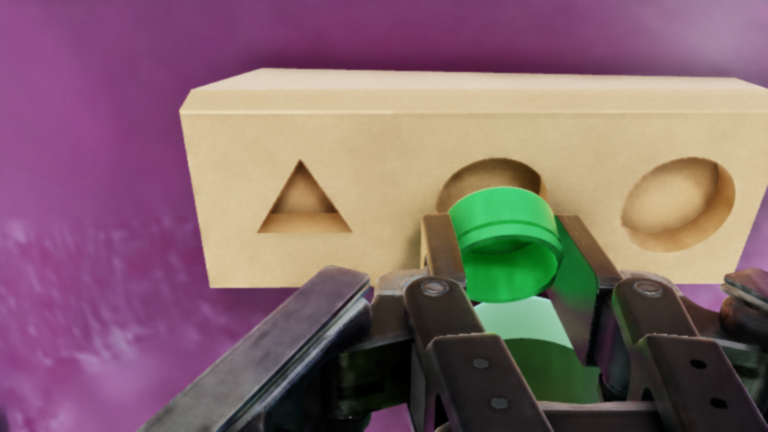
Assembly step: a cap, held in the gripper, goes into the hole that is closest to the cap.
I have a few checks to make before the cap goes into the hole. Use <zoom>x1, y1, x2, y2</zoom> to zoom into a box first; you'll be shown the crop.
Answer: <zoom>370, 70, 590, 290</zoom>
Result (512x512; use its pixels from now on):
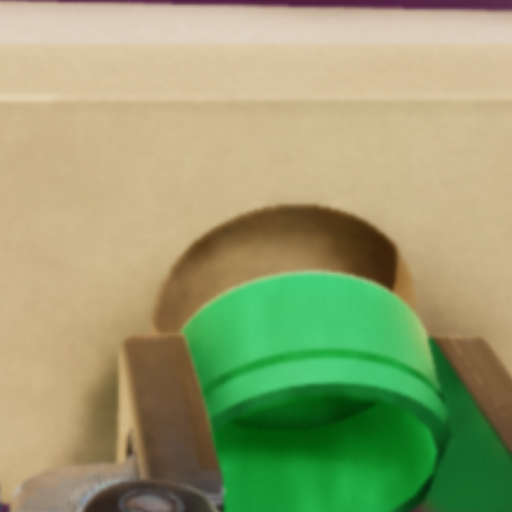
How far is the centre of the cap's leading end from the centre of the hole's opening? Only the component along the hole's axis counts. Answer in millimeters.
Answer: 6 mm
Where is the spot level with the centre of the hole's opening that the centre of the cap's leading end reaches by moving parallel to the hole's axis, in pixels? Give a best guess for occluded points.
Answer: [285, 321]
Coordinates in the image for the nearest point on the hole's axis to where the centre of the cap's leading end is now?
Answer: [292, 349]
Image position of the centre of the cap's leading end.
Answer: [293, 349]
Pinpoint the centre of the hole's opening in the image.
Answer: [283, 321]
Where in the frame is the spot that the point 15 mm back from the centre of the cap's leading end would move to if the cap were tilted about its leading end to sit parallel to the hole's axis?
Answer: [318, 428]
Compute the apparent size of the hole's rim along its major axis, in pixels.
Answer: 267 px
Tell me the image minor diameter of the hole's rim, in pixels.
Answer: 218 px
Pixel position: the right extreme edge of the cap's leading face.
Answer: [421, 323]
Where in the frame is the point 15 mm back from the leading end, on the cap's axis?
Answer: [310, 457]
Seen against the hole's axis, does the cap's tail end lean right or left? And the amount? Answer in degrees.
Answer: left, 6 degrees
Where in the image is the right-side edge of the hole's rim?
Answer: [413, 282]
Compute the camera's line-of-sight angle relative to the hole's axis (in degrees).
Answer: 34 degrees
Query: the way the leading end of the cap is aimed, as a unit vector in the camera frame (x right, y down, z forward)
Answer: [-0.01, -0.77, 0.64]
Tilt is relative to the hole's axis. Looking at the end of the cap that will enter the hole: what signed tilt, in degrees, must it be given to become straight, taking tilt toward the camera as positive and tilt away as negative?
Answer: -16°
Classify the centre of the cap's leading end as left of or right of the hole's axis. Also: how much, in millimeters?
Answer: 0 mm
